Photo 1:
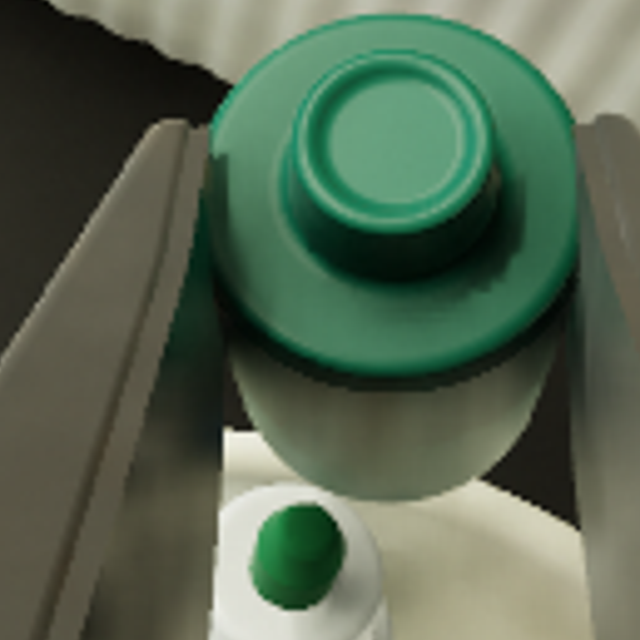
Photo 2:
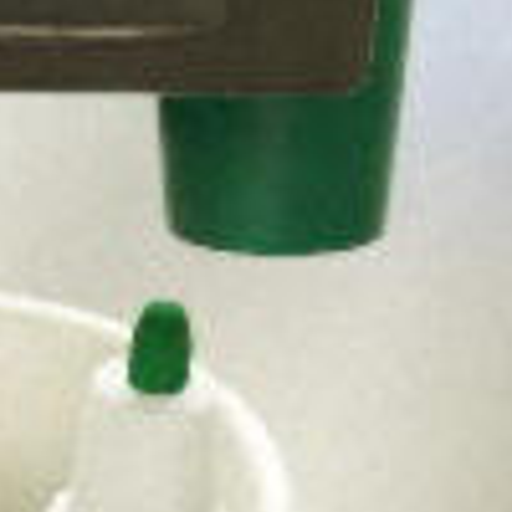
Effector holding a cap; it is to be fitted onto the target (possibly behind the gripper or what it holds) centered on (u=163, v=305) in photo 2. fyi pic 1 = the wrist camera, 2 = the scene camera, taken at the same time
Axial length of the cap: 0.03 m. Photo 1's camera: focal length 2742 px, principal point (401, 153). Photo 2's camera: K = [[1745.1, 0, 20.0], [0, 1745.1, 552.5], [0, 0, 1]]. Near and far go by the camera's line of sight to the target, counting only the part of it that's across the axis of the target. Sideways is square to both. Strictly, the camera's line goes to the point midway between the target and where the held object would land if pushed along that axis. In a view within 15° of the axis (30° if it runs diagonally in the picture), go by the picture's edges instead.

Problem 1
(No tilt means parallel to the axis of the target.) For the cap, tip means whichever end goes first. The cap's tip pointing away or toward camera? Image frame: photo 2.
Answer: toward

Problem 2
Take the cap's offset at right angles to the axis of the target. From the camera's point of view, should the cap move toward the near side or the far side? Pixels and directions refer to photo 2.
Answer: Toward the far side.

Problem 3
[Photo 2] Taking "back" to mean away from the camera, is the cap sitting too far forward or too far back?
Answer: too far forward

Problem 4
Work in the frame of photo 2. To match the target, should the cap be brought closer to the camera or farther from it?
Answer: Farther

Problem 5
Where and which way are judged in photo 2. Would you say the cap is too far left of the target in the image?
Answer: No

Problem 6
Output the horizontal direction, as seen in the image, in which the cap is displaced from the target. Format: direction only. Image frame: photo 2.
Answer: right
